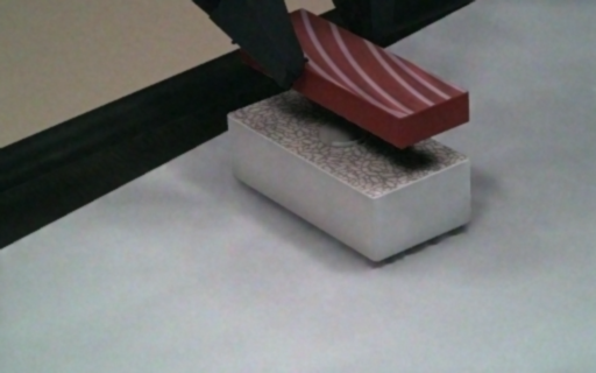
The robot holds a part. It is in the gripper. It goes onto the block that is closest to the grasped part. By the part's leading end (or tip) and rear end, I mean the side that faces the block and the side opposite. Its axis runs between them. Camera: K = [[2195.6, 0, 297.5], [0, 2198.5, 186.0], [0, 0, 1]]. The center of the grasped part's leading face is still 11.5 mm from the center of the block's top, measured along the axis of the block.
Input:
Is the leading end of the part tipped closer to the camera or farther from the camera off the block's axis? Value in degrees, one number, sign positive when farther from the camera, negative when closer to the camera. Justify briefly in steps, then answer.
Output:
If it were straight, the part would be seen about 64° from end-on
It's seen about 63° from end-on
Its rear end leans 64 - 63 = 1° closer to the camera, so its leading end points farther from the camera
Answer: 1

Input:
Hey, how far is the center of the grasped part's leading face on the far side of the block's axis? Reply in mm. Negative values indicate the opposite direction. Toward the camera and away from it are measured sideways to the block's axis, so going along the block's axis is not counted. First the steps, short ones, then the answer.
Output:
Leading end at (351, 90), block at (343, 130)
Gap along the axis ≈ 11.5 mm
Pushed straight on, it lands at (352, 126)
Its miss has a component of 4.0 px farther from the camera
Scale that way ≈ 1.56 px/mm
Offset = 4.0 / 1.56 = 2.6 mm
Answer: 2.6
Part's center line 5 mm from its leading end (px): (350, 75)
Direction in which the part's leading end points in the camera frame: [0.06, 0.87, 0.49]
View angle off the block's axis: 63°
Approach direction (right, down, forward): [0.05, 0.88, 0.47]
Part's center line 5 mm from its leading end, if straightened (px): (350, 74)
